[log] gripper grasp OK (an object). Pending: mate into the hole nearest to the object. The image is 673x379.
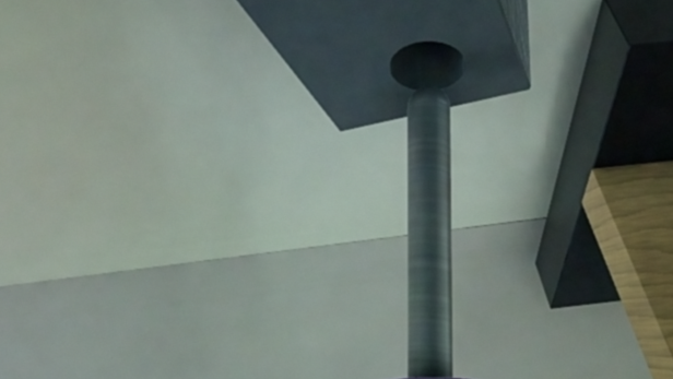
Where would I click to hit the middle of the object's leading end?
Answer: [428, 88]
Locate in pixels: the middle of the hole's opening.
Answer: [427, 67]
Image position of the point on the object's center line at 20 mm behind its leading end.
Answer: [429, 226]
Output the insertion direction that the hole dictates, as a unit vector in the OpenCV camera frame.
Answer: [0.02, -0.96, 0.27]
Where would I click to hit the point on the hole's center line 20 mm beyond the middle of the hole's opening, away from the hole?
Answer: [427, 195]
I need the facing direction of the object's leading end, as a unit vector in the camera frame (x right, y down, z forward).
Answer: [0.00, -0.99, 0.14]
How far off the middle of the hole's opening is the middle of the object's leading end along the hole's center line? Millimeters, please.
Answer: 3.2 mm
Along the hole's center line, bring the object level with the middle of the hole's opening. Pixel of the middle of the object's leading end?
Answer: [428, 68]
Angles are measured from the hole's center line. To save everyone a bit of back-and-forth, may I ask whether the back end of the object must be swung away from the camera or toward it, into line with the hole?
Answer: Toward
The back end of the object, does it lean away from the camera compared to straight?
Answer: Yes
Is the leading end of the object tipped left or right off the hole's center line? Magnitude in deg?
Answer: 0°
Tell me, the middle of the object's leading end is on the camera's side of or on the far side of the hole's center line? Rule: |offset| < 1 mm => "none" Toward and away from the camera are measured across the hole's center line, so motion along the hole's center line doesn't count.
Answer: none
